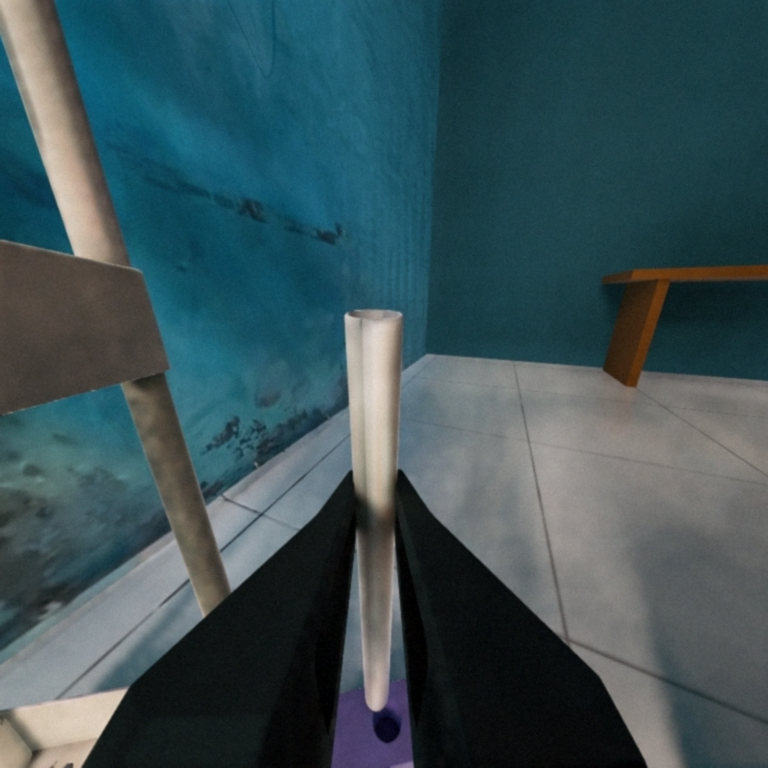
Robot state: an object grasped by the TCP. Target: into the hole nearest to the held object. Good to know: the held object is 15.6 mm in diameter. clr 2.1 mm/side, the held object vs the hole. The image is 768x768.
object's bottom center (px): (376, 693)
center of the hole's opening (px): (387, 719)
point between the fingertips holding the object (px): (375, 481)
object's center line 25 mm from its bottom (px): (376, 676)
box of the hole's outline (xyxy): [372, 697, 401, 743]
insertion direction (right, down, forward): [0.00, 0.95, 0.31]
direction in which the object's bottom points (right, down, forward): [-0.01, 0.91, 0.42]
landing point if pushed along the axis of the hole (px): (377, 713)
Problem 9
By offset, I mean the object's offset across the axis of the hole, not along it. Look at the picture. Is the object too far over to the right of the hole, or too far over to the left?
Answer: left
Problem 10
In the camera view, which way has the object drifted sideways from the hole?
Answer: To the left
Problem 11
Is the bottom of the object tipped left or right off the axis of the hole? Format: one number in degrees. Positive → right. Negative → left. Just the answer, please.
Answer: -1
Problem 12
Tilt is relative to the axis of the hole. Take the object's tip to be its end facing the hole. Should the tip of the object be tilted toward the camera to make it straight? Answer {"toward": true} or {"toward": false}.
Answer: {"toward": true}
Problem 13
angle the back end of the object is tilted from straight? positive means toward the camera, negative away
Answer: +6°
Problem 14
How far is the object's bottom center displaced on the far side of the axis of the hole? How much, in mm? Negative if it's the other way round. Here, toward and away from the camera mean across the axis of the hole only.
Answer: 3
